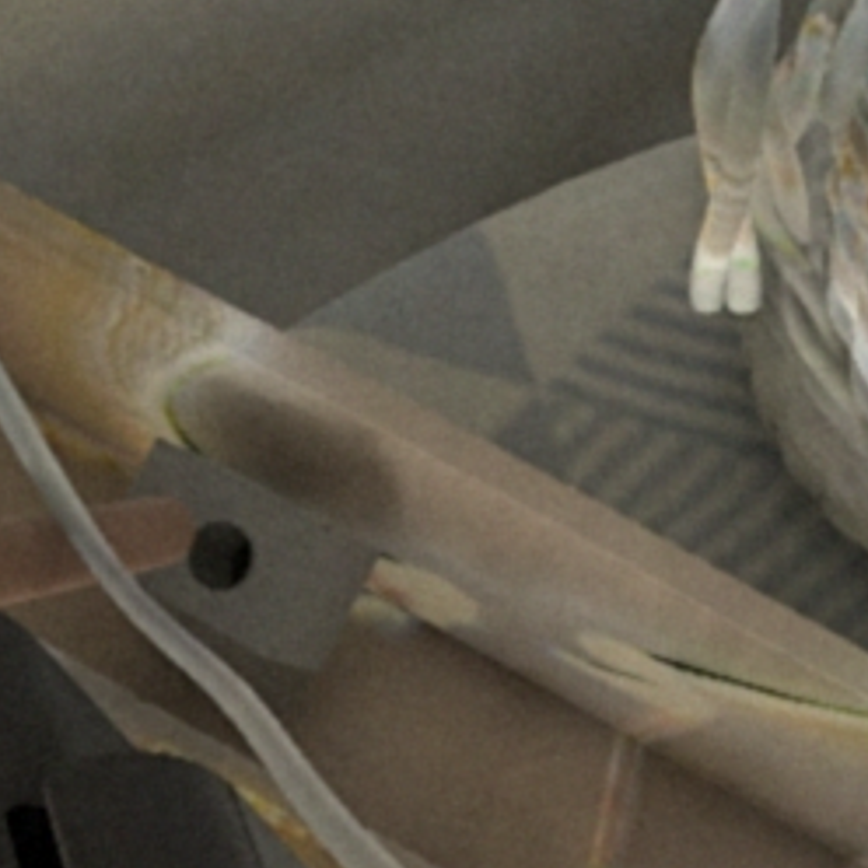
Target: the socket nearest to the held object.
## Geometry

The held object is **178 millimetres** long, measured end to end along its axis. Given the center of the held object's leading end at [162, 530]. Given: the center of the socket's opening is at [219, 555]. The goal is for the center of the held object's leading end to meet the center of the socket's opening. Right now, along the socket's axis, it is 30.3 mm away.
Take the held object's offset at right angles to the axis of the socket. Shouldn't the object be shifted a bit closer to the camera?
No
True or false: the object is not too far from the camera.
True
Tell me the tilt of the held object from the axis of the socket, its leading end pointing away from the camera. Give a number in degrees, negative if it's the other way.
9.6
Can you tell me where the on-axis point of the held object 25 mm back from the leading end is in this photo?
[108, 540]
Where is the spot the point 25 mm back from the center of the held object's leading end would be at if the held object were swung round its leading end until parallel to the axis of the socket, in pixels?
[88, 504]
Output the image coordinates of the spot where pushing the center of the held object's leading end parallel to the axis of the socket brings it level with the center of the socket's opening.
[241, 557]
